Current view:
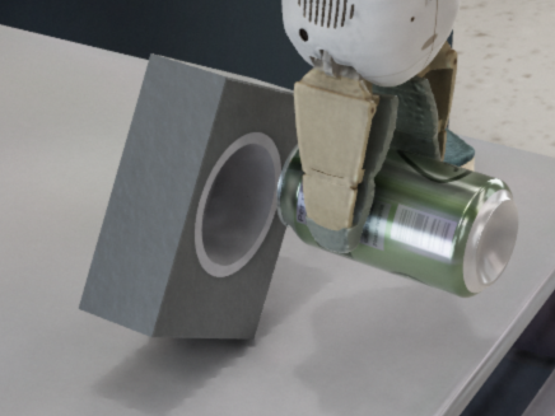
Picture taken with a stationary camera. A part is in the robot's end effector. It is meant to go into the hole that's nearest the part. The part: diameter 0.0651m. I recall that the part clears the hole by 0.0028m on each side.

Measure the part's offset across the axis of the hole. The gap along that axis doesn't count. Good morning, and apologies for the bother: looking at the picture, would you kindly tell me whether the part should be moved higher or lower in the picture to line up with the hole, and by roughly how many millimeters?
Lower, by 23.8 mm
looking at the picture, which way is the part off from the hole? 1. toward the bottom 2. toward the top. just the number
2
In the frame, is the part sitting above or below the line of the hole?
Above
